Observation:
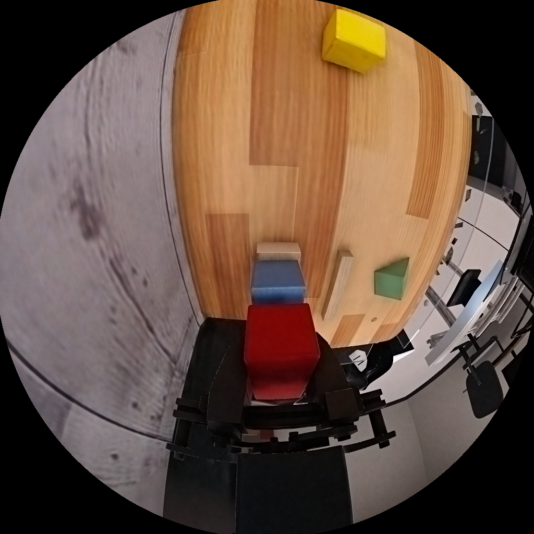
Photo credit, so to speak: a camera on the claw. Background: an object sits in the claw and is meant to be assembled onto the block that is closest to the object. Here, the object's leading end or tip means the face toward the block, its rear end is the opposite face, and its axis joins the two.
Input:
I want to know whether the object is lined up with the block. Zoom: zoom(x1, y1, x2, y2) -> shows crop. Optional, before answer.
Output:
zoom(200, 240, 370, 410)
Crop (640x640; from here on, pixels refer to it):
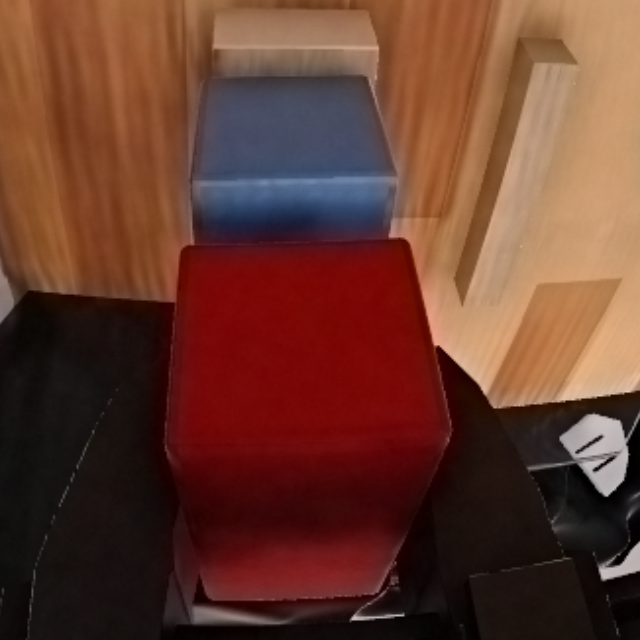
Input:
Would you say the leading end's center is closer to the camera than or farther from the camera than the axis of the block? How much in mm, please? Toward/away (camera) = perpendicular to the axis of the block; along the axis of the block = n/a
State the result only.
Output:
4 mm farther
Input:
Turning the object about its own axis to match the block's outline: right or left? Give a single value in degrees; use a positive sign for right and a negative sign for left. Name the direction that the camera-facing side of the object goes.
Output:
+1
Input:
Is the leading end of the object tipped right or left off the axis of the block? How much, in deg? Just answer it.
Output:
0°
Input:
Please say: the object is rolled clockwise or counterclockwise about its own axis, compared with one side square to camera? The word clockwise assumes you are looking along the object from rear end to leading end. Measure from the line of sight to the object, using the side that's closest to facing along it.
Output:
Clockwise
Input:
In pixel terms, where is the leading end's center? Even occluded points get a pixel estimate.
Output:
(290, 369)
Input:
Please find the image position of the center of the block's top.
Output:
(287, 316)
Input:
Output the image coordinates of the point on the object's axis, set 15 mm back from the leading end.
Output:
(295, 452)
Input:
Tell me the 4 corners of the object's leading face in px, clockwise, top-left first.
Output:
(179, 238), (410, 232), (364, 451), (208, 456)
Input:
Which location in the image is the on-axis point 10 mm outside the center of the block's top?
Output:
(290, 365)
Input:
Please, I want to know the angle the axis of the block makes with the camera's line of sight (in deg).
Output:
51
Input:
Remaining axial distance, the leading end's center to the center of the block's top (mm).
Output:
8 mm
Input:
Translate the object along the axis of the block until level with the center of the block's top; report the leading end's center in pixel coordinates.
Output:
(288, 329)
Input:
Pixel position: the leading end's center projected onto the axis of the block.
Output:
(289, 356)
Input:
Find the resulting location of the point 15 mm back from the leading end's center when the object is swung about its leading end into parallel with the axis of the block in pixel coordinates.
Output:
(294, 451)
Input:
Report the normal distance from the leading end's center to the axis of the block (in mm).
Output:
4
